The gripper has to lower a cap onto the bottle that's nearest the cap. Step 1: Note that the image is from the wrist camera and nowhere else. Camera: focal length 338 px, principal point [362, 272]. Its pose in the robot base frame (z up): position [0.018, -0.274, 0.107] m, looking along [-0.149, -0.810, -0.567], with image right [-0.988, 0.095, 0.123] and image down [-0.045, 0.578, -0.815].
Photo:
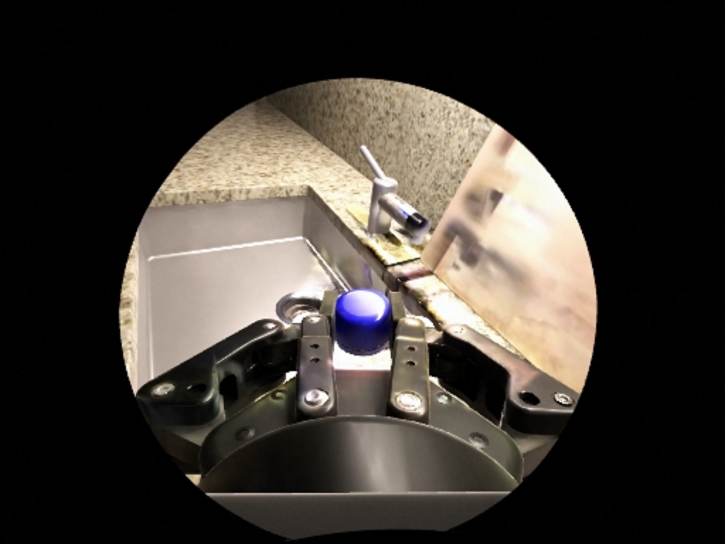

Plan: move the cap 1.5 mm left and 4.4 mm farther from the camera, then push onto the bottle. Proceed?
No. That move goes the wrong way. Tilt the cap's top 8° right, pivoting on its leading end. Move the cap 1.5 mm left and 4.4 mm closer to the camera. Then guide it straight on.
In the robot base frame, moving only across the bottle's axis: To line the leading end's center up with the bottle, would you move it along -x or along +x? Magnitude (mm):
2.4 mm +x
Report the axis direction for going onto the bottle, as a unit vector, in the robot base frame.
[0.00, 0.00, -1.00]
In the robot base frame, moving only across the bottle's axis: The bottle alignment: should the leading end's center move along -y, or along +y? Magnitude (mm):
4.0 mm +y
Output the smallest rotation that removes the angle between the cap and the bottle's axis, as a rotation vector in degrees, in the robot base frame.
[-2, -7, 0]
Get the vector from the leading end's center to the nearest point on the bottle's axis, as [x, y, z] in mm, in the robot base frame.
[2.4, 4.0, 0.0]
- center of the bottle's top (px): [356, 355]
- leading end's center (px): [362, 335]
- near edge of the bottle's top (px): [353, 373]
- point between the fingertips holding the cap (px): [362, 307]
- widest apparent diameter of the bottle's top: 45 px
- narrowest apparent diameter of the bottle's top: 34 px
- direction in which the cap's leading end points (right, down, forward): [0.01, 0.83, 0.56]
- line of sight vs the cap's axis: 45°
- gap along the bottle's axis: 11.5 mm
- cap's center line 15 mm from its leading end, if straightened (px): [366, 315]
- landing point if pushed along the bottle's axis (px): [360, 350]
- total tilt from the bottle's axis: 8°
